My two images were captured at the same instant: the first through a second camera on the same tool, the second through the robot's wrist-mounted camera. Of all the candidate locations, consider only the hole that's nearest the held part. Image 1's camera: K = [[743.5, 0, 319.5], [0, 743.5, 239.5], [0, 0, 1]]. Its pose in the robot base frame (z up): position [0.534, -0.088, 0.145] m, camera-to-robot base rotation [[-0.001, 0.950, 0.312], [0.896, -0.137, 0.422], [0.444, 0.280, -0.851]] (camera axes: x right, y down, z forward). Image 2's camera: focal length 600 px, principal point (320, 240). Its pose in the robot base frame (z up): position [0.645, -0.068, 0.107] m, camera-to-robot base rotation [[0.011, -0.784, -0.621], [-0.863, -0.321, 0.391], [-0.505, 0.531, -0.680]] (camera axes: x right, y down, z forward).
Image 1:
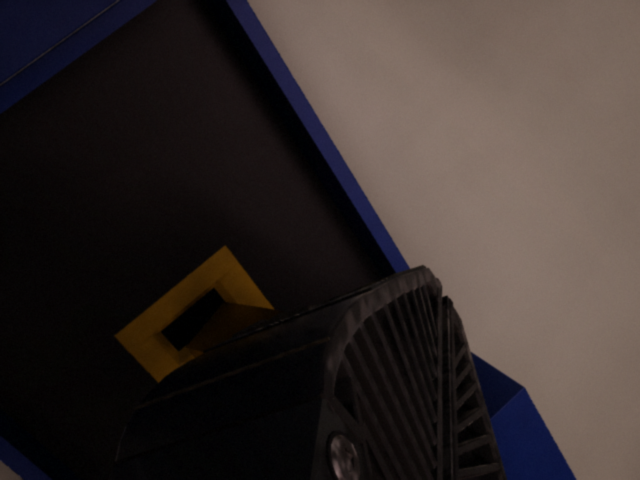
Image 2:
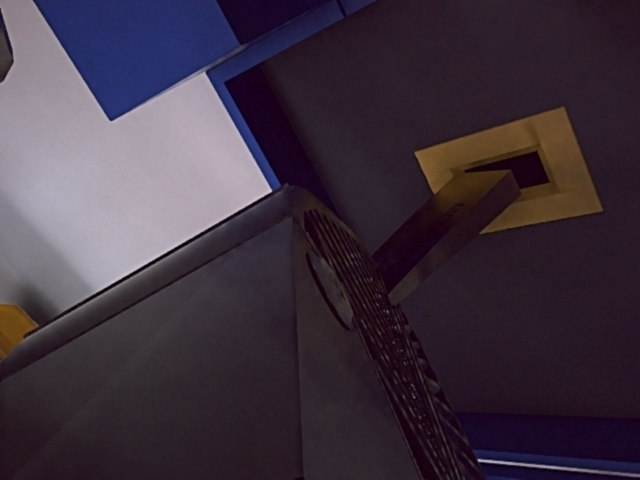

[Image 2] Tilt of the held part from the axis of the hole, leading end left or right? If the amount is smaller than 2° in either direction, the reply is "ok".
Right
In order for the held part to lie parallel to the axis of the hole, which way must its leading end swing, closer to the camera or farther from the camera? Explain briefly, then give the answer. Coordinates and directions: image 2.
Leading end at (488, 183)
20 mm back along its center line: (405, 259)
If it were straight, that would be at (441, 252)
The difference has a component of 31.4 px farther from the camera
At about 5.3 px/mm, that's 31.4 / 5.3 = 5.9 mm
Its tail end leans asin(5.9 / 20) = 17° that way, so its leading end points closer to the camera
So: Farther
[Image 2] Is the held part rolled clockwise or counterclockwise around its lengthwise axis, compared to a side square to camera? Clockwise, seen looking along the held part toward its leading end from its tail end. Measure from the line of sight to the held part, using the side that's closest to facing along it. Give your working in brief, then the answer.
Across its leading end, its midline runs from (482, 171) to (493, 194)
Square to the camera, that would run from (478, 173) to (498, 193)
So it's rolled about 28° clockwise
So: Clockwise
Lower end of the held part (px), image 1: (212, 332)
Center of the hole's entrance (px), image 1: (198, 322)
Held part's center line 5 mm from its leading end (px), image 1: (227, 335)
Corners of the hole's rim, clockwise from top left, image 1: (155, 334), (217, 283), (239, 311), (179, 361)
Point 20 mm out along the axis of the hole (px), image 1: (235, 367)
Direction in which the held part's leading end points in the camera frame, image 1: [-0.66, -0.01, 0.75]
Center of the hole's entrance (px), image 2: (502, 180)
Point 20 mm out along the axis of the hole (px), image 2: (459, 246)
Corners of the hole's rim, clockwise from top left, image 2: (453, 170), (538, 147), (555, 191), (471, 209)
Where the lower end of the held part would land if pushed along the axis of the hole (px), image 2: (494, 173)
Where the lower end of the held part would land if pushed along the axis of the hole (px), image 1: (206, 325)
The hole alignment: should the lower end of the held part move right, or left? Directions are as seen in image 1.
Left
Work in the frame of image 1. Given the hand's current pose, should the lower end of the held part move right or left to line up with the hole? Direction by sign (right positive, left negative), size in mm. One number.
-1.5
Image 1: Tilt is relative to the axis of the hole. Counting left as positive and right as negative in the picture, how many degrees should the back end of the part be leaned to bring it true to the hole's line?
16°
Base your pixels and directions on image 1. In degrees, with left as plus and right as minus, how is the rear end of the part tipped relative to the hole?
-16°
